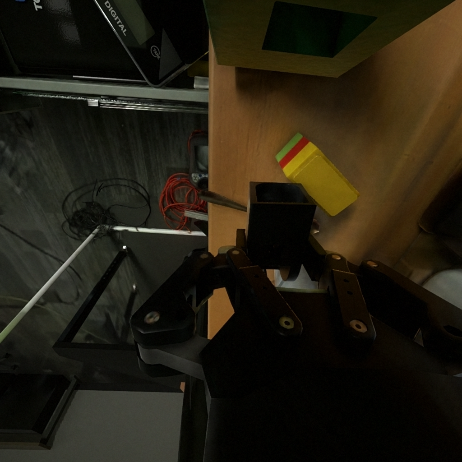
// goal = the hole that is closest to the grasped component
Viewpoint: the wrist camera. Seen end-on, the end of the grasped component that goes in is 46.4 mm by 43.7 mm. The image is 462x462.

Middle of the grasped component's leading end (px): x=279, y=192
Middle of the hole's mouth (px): x=309, y=35
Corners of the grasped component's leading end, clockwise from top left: x=249, y=181, x=302, y=183, x=318, y=206, x=250, y=203
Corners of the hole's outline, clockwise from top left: x=274, y=1, x=383, y=13, x=332, y=58, x=261, y=50
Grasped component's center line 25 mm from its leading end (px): x=274, y=222
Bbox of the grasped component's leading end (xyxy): [249, 181, 318, 206]
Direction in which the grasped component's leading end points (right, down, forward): [0.03, -0.85, -0.53]
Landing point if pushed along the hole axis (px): x=306, y=47
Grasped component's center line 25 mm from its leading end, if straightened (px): x=273, y=223
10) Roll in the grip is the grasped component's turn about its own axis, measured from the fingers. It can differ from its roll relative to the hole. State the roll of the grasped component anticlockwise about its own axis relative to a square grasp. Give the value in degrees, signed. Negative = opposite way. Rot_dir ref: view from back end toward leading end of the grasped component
2
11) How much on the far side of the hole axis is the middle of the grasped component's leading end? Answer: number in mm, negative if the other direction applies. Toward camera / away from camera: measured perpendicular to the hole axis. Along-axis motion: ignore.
14.3
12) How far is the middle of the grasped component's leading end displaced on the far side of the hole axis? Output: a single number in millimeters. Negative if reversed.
14.3
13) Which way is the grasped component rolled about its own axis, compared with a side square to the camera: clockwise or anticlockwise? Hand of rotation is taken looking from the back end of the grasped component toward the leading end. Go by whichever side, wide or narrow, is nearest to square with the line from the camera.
Clockwise
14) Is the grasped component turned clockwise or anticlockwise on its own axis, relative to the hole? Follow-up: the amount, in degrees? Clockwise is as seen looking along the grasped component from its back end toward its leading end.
2 degrees anticlockwise
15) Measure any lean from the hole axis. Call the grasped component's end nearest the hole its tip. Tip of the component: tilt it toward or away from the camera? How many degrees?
Away, 9°
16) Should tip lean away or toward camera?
away
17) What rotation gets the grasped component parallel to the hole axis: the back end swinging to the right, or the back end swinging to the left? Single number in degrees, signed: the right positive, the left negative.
-1
